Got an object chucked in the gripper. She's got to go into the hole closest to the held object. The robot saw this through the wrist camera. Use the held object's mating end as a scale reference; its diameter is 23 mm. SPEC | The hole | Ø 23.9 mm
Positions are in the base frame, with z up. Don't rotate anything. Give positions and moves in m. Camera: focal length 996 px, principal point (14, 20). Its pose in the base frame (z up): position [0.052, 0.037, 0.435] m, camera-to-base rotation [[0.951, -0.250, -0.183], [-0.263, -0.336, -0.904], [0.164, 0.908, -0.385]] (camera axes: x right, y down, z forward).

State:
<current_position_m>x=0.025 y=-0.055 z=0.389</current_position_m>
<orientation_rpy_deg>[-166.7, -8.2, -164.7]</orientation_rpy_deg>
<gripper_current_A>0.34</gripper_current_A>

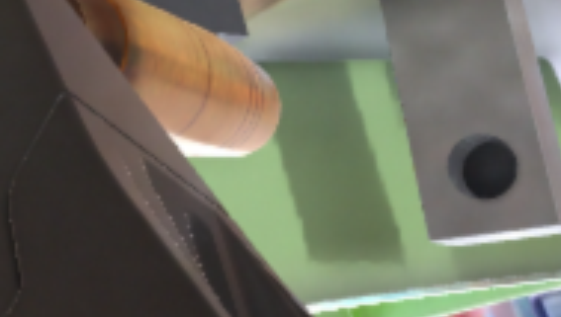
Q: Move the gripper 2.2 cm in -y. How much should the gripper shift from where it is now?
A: x=0.000 y=-0.022 z=0.000
